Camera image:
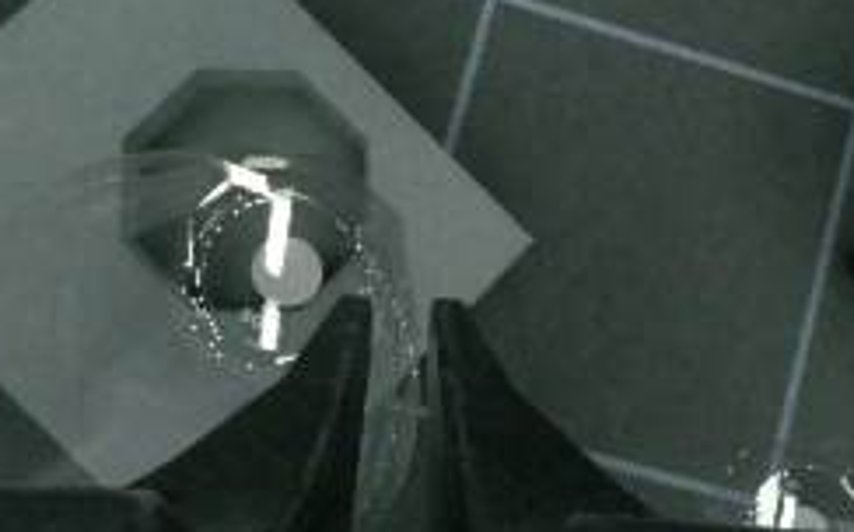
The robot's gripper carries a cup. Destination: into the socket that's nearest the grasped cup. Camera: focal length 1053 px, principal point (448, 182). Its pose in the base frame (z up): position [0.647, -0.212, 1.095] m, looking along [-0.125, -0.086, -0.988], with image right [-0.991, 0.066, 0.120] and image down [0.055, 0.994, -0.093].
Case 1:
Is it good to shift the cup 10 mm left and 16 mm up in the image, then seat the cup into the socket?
No. Tilt the cup's rear end 11° right and 15° up in the image, pivoting on its lower end. Then make that move, and slide it straight in.

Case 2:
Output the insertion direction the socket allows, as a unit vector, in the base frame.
[0.00, 0.00, -1.00]

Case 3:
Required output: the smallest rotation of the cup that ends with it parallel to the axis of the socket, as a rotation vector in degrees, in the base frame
[14, -12, 0]

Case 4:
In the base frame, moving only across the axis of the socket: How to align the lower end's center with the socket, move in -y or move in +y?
-y

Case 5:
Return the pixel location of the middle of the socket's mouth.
(246, 189)

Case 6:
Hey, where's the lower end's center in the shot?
(294, 263)

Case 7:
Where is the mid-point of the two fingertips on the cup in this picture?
(404, 285)

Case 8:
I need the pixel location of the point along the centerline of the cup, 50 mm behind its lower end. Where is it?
(223, 341)

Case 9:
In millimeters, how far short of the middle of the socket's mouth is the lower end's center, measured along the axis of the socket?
Hard to tell when looking along the axis: probably 0 to 22 mm. A side view would help.

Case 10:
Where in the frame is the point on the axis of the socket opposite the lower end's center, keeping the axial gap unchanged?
(242, 184)

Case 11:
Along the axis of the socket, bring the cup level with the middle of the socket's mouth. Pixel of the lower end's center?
(296, 264)
